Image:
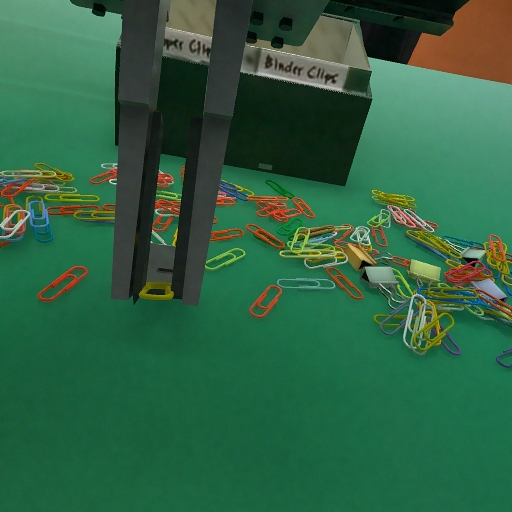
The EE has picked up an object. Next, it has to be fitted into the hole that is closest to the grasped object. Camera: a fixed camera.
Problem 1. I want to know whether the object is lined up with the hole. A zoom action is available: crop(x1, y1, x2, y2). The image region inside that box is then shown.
crop(120, 240, 220, 340)
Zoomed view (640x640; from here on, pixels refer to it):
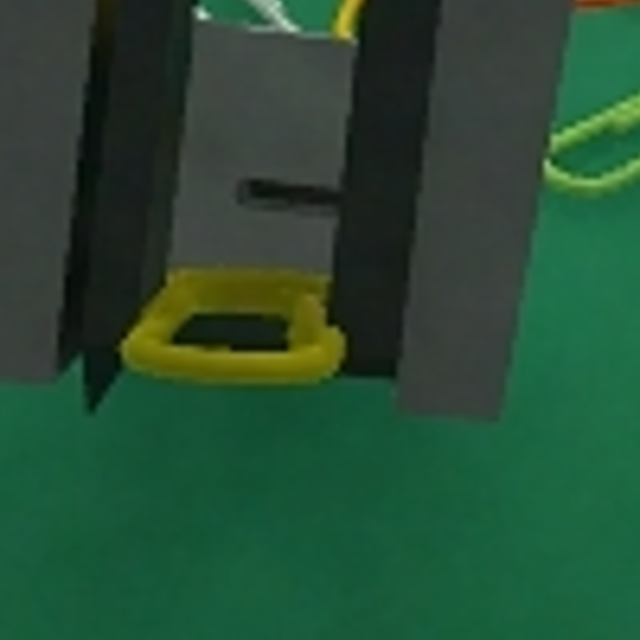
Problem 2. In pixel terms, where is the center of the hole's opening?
[315, 201]
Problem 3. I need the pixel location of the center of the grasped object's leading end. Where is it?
[265, 280]
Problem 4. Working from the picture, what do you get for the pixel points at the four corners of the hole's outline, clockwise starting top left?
[235, 176], [397, 196], [394, 226], [231, 206]
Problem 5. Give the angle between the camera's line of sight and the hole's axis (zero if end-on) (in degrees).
4
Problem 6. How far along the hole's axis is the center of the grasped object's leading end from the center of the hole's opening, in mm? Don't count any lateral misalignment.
Hard to tell from nearly end-on: about 25 to 43 mm. A side view would help.
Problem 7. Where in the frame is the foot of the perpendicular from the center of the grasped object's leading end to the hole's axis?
[282, 239]
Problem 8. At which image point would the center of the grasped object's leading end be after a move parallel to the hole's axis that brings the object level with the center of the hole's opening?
[301, 234]
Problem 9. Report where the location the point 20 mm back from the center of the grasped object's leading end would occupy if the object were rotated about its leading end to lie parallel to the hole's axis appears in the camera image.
[236, 317]
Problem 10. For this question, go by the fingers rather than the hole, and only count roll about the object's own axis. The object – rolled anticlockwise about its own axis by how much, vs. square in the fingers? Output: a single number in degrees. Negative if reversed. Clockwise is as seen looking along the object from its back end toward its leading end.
2
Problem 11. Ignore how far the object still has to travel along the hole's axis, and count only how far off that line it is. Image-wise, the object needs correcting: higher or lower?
Higher
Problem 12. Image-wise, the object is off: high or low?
Low
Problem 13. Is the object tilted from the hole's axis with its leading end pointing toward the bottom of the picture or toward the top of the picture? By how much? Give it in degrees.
1 degree up
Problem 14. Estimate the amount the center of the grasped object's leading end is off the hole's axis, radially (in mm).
2.0
